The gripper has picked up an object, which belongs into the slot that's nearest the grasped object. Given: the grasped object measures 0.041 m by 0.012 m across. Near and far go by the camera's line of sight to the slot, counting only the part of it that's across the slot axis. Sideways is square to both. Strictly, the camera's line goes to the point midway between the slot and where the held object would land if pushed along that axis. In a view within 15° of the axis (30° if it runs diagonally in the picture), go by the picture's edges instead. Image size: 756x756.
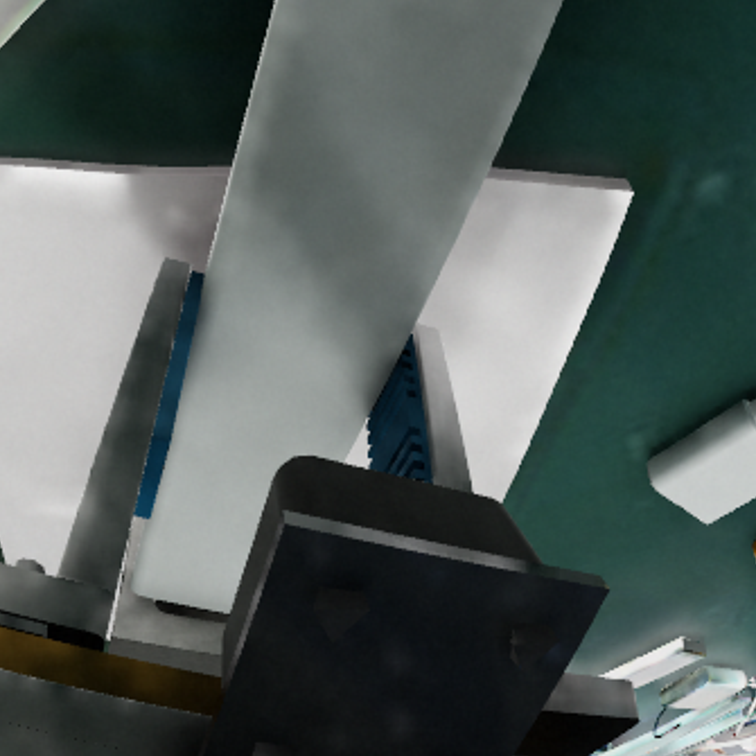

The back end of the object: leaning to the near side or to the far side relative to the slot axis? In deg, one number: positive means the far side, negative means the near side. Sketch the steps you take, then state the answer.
If it were straight, the object would be seen about 26° from end-on
It's seen about 31° from end-on
Its back end leans 31 - 26 = 5° to the far side, so its leading end points to the near side
Final answer: +5
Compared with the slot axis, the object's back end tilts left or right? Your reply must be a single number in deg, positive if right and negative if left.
0
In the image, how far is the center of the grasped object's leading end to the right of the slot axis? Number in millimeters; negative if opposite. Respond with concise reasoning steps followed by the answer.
Leading end at [197, 590], slot at [223, 603]
Gap along the axis ≈ 3.4 mm
Pushed straight in, it lands at [196, 594]
Its miss has a component of 28.4 px left
Scale that way ≈ 3.27 px/mm
Offset = 28.4 / 3.27 = 8.7 mm
Final answer: -8.7
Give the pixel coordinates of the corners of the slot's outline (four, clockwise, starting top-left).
[158, 572], [290, 595], [288, 633], [152, 611]
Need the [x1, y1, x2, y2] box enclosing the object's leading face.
[127, 559, 264, 620]
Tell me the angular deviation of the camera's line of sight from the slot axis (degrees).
26 deg
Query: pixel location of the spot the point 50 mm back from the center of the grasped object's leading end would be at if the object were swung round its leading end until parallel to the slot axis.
[229, 506]
